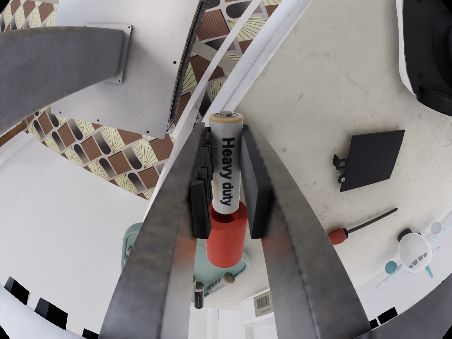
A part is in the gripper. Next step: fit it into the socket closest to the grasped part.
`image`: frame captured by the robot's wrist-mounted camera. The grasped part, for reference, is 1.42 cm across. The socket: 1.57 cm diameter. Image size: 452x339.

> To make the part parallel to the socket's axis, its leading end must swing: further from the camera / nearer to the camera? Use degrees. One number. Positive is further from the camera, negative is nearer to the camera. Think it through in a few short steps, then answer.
Leading end at x=225, y=206
50 mm back along its center line: x=226, y=112
If it were straight, that would be at x=227, y=115
The difference has a component of 2.7 px further from the camera
At about 0.76 px/mm, that's 2.7 / 0.76 = 3.6 mm
Its tail end leans asin(3.6 / 50) = 4° that way, so its leading end points nearer to the camera
So: 4
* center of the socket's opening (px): x=224, y=212
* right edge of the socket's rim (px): x=238, y=212
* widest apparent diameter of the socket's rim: 28 px
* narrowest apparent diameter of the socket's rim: 21 px
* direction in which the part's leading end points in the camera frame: [0.00, 0.86, 0.51]
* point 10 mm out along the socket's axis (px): x=224, y=199
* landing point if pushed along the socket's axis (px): x=225, y=212
